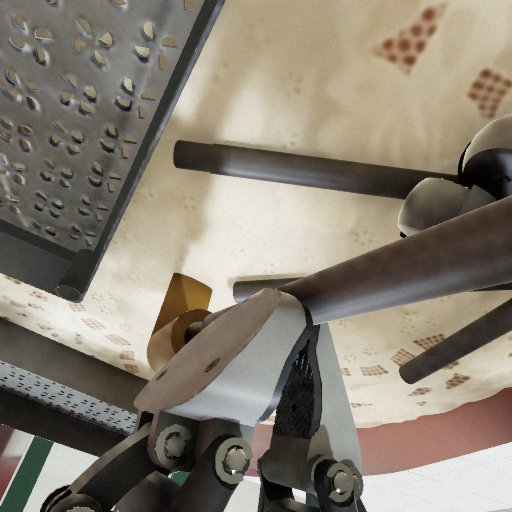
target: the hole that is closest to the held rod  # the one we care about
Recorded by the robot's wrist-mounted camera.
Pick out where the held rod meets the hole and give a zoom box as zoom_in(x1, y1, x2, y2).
zoom_in(140, 290, 240, 390)
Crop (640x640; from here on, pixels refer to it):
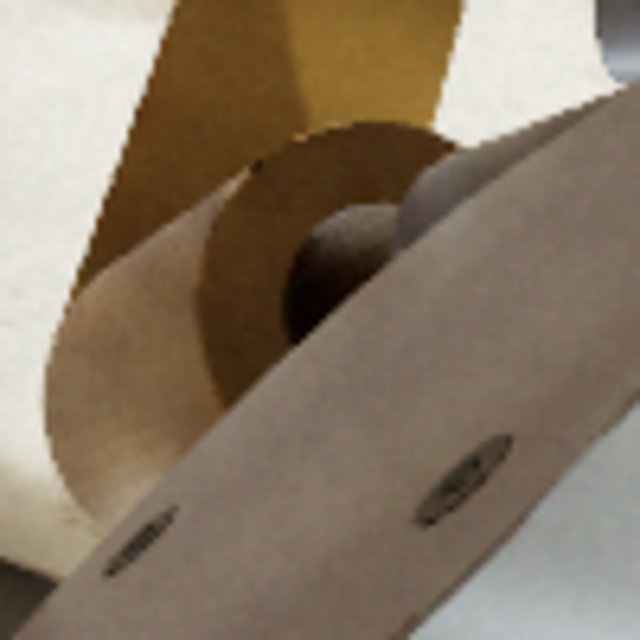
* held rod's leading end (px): (486, 252)
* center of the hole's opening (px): (385, 308)
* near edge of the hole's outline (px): (292, 353)
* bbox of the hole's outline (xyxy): [282, 203, 484, 415]
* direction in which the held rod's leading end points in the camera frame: [-0.47, 0.27, 0.84]
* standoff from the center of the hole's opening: 25 mm
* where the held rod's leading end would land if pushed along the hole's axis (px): (365, 312)
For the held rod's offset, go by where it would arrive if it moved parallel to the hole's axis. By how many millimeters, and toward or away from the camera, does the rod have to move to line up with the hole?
2 mm away from the camera.
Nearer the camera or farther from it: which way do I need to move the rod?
Farther from it.
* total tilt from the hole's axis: 4°
